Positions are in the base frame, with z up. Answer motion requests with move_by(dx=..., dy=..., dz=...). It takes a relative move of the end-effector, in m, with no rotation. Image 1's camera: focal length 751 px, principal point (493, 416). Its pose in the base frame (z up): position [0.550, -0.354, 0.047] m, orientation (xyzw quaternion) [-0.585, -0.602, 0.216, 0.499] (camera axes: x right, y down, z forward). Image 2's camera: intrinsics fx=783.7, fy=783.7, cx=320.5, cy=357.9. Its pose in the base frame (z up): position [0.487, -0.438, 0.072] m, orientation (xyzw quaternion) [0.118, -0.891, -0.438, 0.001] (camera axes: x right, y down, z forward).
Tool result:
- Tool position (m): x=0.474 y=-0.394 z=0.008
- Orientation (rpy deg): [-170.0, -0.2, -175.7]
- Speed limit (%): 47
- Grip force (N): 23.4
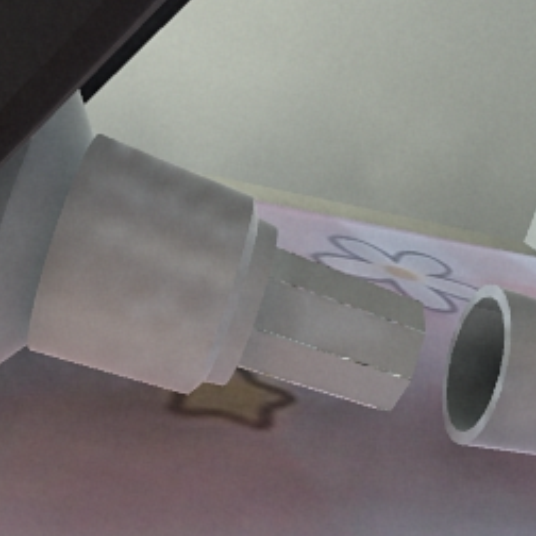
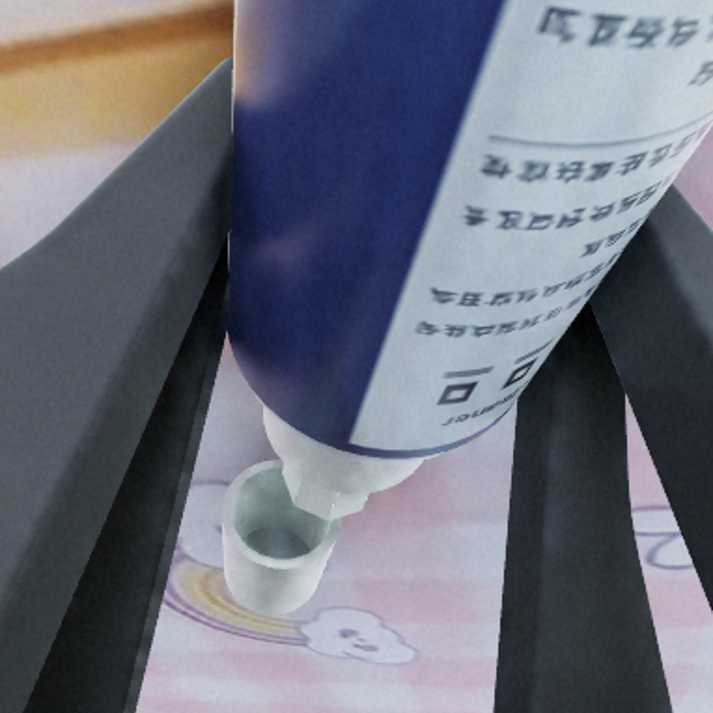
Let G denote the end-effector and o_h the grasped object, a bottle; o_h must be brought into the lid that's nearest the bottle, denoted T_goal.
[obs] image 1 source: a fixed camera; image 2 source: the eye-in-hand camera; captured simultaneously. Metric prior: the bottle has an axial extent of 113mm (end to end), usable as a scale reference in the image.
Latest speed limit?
47%
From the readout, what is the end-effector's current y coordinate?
-0.394
